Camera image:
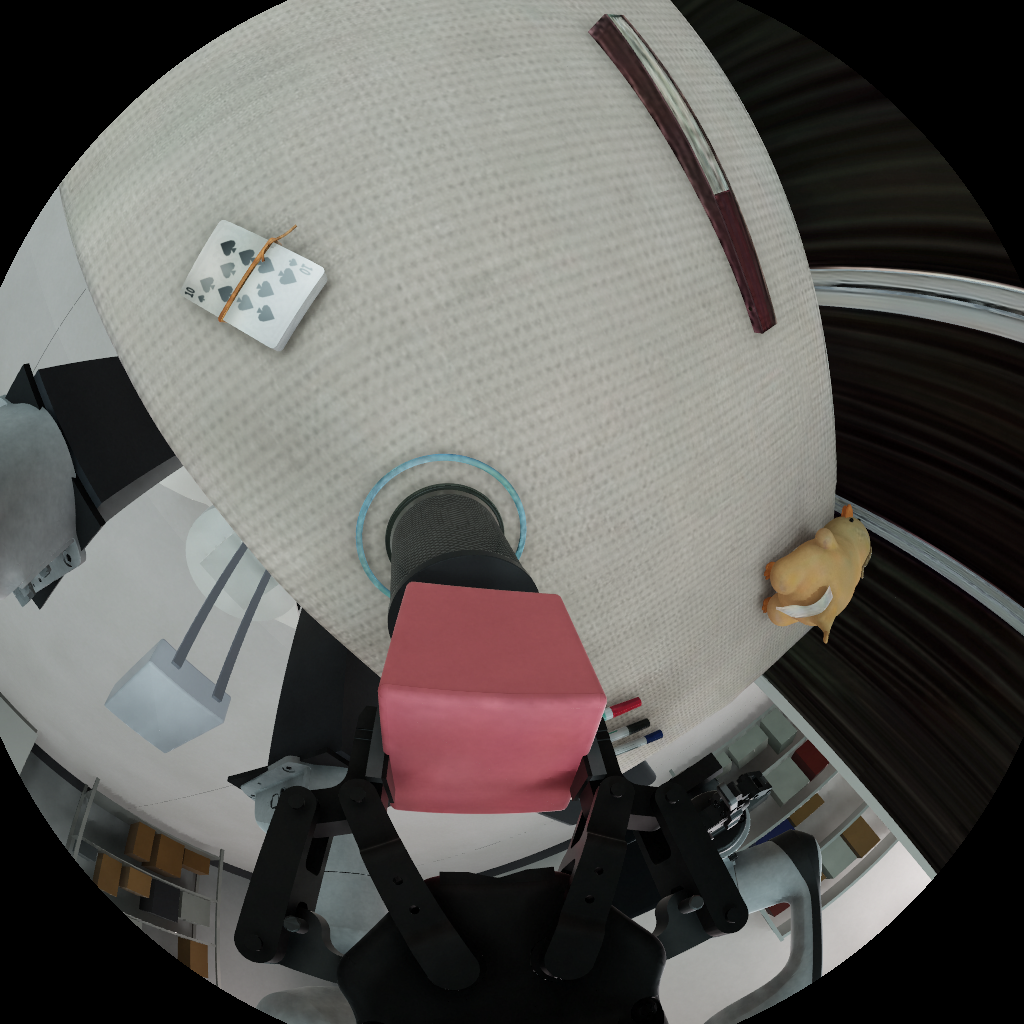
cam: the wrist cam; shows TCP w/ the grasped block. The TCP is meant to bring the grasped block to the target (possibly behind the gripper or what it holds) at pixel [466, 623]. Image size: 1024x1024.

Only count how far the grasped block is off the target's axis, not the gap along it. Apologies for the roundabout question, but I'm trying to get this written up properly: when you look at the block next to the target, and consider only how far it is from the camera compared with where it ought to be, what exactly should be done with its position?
Move it farther from the camera
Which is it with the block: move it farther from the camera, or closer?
Move it farther from the camera, 6 mm.
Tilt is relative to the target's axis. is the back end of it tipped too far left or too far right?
left
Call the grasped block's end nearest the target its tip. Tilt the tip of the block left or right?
Left
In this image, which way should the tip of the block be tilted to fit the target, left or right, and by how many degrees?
Left, 8 degrees
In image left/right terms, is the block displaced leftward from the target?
No
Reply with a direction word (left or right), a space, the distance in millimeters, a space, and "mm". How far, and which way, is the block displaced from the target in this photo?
right 2 mm
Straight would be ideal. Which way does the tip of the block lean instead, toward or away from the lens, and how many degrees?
Away from the lens, 8°
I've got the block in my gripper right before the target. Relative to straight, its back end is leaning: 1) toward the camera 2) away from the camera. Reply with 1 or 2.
1
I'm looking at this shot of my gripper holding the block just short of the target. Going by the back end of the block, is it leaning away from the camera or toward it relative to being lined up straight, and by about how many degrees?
Toward the camera, 8°
